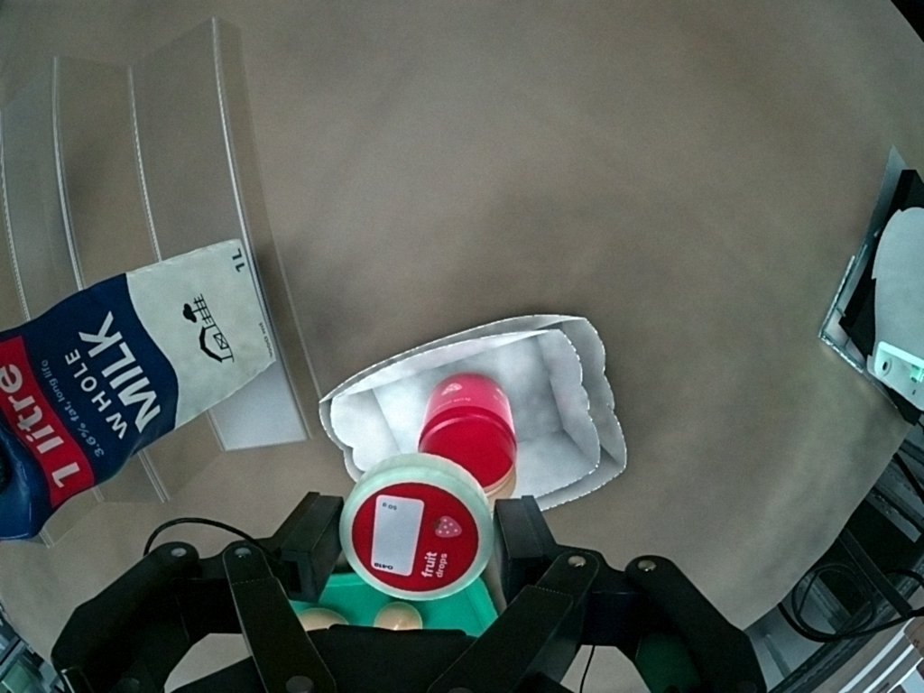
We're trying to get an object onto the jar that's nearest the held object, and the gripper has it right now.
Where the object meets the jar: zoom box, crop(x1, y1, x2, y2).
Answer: crop(230, 310, 570, 650)
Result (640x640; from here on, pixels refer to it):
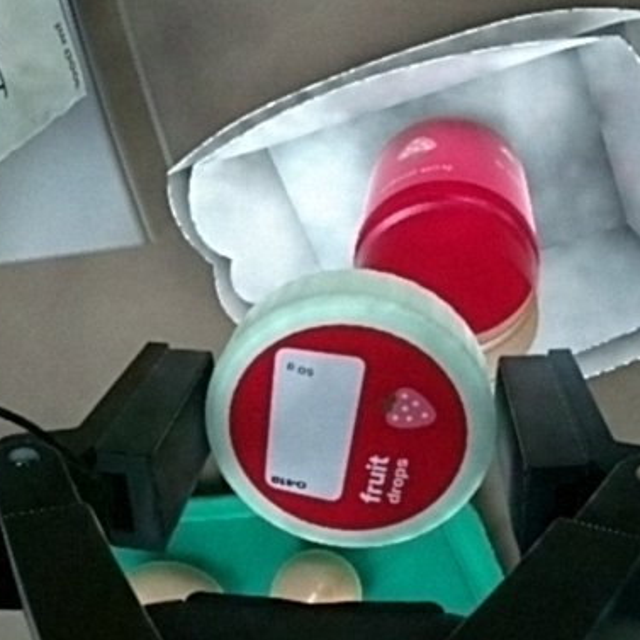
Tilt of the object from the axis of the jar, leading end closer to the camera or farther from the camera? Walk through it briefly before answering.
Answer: If it were straight, the object would be seen about 40° from end-on
It's seen about 26° from end-on
Its back end leans 40 - 26 = 14° closer to the camera, so its leading end points farther from the camera
Answer: Farther
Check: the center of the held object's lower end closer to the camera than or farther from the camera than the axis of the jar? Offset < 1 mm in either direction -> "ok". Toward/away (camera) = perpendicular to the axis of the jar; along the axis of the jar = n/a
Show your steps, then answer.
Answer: Leading end at (354, 394), jar at (445, 321)
Gap along the axis ≈ 40.6 mm
Pushed straight on, it lands at (371, 290)
Its miss has a component of 24.1 px closer to the camera
Scale that way ≈ 3.31 px/mm
Offset = 24.1 / 3.31 = 7.3 mm
Answer: Closer
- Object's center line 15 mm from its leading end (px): (349, 428)
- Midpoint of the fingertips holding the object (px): (357, 379)
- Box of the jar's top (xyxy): [351, 239, 539, 393]
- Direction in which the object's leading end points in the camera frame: [-0.03, -0.04, 1.00]
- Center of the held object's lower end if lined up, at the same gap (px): (444, 428)
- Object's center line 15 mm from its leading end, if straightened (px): (347, 444)
